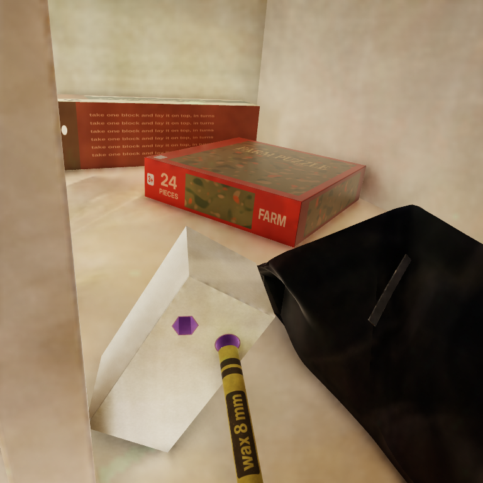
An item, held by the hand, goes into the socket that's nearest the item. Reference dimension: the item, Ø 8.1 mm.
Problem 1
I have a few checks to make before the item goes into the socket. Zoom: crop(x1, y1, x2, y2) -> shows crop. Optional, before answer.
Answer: crop(170, 320, 280, 430)
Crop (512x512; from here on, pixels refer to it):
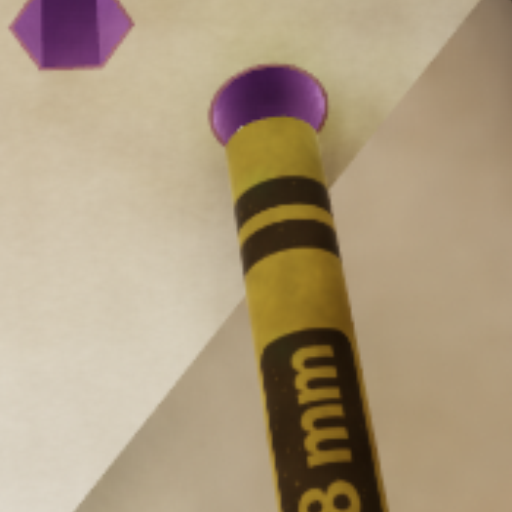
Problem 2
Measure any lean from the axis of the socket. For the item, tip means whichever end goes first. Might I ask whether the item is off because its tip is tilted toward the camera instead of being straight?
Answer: Yes
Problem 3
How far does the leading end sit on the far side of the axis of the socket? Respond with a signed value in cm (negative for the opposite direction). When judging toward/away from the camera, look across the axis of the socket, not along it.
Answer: 0.0
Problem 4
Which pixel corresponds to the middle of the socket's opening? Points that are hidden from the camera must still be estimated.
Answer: (269, 111)
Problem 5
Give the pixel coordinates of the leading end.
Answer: (271, 141)
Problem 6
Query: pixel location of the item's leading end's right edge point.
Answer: (317, 133)
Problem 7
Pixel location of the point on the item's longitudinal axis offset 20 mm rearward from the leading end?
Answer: (307, 358)
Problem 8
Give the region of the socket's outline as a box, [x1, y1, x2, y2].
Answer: [213, 67, 323, 155]
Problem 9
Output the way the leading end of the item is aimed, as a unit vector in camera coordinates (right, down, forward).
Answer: [-0.17, -0.65, 0.74]
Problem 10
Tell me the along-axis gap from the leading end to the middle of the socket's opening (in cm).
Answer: 0.4
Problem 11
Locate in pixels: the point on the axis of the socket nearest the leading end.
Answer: (274, 141)
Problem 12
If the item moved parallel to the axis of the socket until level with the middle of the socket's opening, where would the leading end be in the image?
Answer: (266, 112)
